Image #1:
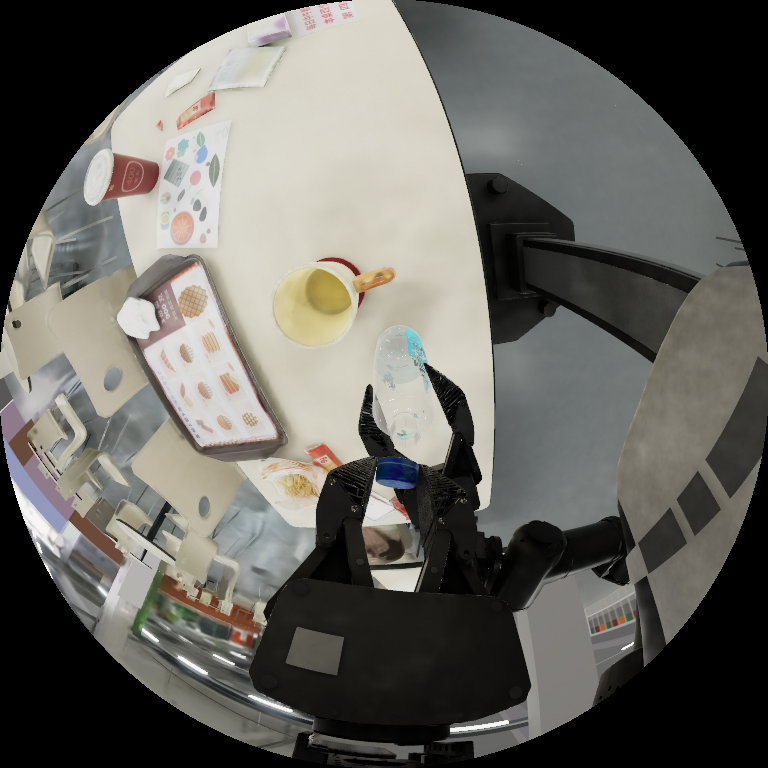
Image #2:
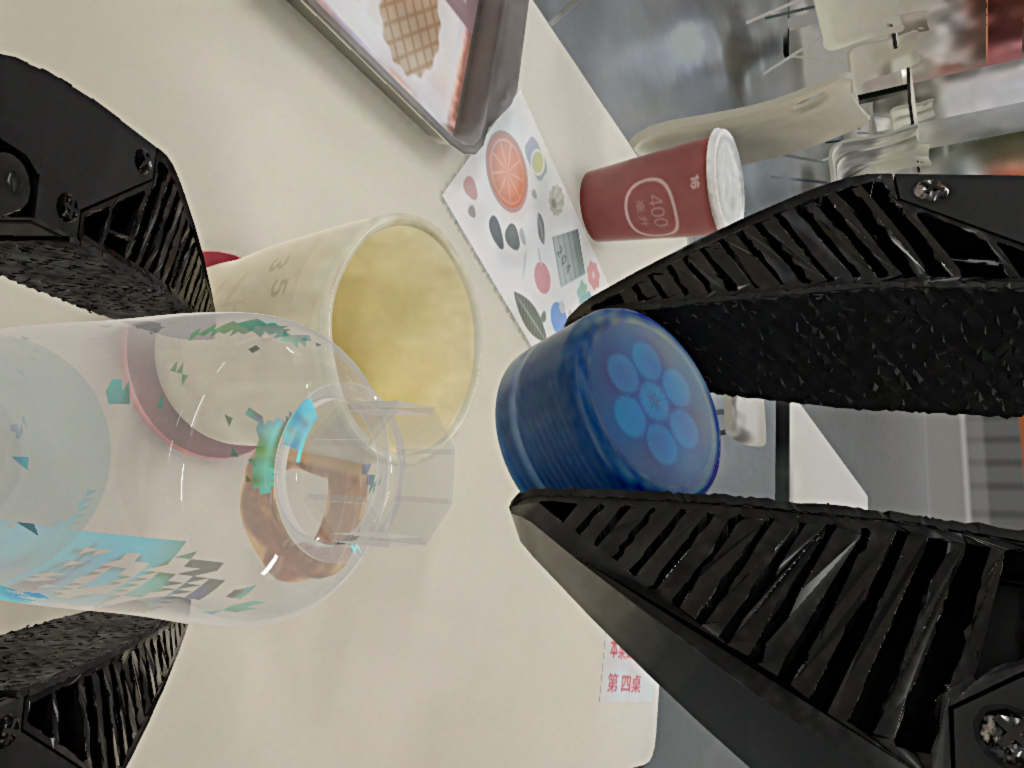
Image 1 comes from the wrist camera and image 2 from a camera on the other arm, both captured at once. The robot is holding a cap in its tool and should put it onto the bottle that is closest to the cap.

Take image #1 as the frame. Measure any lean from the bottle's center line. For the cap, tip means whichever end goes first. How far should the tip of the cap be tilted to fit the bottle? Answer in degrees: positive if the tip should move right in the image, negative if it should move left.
-10°
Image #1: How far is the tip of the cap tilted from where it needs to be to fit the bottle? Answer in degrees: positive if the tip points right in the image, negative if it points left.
+10°
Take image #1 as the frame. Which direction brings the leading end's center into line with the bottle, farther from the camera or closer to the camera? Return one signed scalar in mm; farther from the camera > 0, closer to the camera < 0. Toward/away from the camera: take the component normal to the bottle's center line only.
1
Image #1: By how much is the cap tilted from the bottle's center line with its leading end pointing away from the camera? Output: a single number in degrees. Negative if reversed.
-25
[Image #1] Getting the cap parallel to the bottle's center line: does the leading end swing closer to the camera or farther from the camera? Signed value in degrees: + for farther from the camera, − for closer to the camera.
25
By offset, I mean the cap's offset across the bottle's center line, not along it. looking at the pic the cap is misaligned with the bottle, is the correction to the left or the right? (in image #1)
to the right
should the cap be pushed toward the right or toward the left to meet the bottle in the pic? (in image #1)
toward the right
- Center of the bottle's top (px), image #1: (405, 437)
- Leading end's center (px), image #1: (398, 463)
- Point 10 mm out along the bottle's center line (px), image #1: (406, 445)
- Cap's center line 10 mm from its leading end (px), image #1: (396, 476)
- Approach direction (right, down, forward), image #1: [0.02, -0.52, 0.86]
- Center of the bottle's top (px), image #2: (412, 474)
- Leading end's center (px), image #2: (574, 439)
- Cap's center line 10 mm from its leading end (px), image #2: (620, 417)
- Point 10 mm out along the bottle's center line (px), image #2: (460, 475)
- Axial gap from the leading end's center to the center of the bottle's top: 29 mm
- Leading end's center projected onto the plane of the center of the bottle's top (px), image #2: (424, 439)
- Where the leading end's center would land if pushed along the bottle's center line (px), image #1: (397, 437)
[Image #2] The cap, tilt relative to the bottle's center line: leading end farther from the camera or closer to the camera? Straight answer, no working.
Farther
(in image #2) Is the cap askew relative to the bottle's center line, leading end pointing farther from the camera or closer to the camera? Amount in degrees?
19° farther
